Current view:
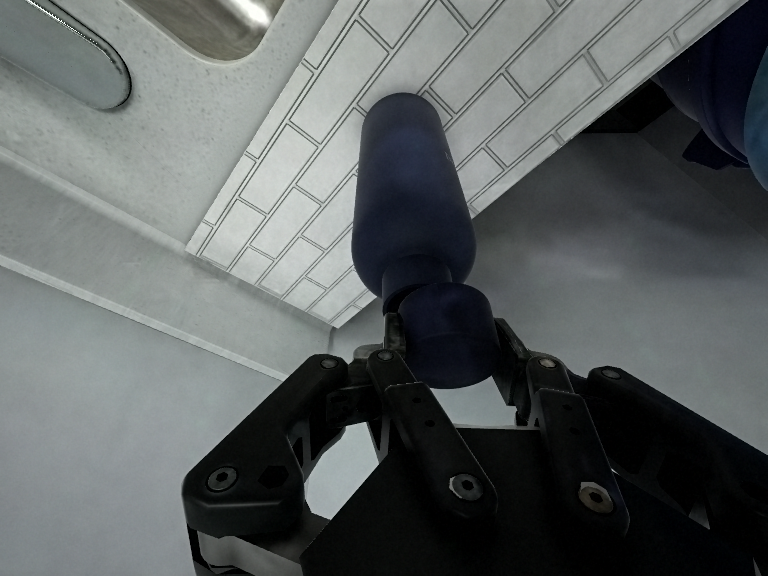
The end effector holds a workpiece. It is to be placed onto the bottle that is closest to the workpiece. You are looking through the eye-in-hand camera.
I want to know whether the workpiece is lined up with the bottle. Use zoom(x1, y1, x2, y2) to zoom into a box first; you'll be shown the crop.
zoom(280, 160, 520, 400)
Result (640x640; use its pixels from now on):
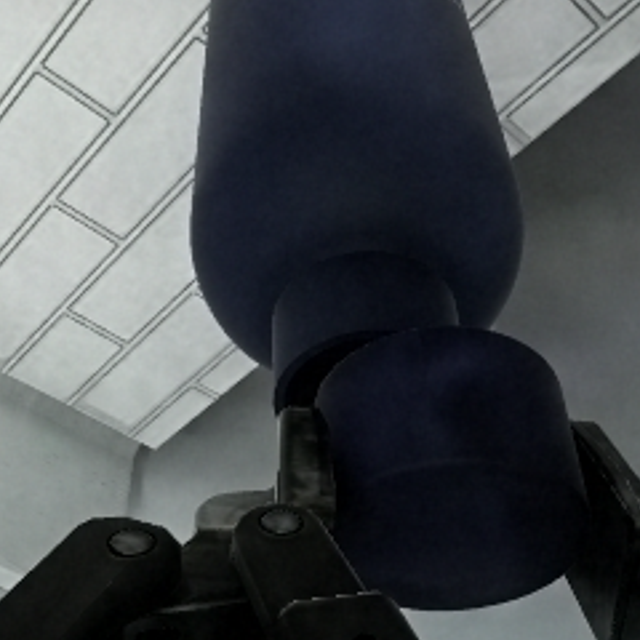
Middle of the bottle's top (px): (372, 401)
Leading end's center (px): (435, 408)
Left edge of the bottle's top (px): (273, 413)
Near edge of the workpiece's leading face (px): (427, 323)
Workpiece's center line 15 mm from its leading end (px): (444, 479)
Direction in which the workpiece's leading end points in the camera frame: [0.02, -0.72, 0.69]
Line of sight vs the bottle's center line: 48 degrees
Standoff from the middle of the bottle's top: 8.5 mm
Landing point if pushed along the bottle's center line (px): (429, 373)
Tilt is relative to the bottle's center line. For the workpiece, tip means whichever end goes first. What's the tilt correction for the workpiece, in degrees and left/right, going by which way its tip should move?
2° left
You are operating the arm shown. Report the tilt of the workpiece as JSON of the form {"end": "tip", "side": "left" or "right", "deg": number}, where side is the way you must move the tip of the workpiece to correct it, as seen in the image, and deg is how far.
{"end": "tip", "side": "left", "deg": 2}
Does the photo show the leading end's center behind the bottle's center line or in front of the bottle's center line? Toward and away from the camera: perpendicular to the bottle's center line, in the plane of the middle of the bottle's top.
In front
